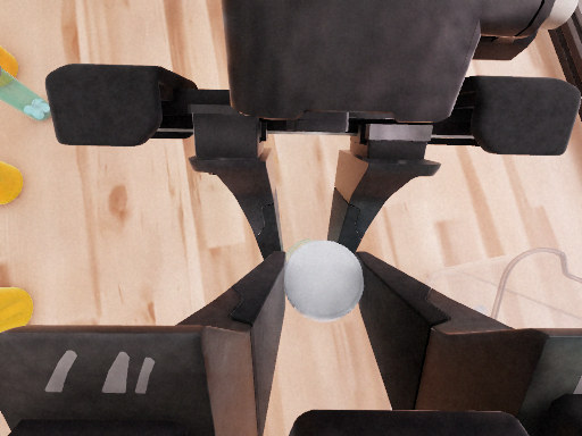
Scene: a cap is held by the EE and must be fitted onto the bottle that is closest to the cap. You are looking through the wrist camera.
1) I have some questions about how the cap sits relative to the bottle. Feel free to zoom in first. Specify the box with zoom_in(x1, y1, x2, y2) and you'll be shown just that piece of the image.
zoom_in(250, 200, 390, 340)
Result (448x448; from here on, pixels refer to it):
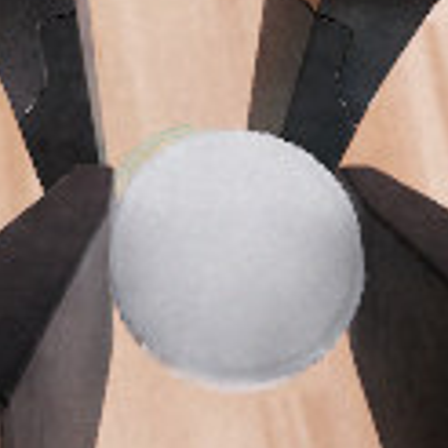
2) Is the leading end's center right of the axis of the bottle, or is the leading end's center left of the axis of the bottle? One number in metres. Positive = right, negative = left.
0.0012
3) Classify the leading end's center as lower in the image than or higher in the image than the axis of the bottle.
Lower
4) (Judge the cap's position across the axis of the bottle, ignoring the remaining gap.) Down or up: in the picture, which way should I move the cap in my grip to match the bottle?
up
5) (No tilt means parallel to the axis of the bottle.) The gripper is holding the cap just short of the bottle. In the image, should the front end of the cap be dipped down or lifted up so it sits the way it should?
up
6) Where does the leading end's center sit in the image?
x=231, y=263
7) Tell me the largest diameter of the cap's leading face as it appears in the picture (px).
252 px
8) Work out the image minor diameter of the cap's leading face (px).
241 px
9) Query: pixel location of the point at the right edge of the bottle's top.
x=306, y=224
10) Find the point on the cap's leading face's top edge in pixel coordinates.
x=226, y=147
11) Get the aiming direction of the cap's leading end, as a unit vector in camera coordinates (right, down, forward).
[0.03, 0.43, 0.90]
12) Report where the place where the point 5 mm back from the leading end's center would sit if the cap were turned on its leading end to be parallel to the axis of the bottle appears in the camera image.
x=238, y=266
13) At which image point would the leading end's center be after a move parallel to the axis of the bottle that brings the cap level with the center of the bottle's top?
x=219, y=259
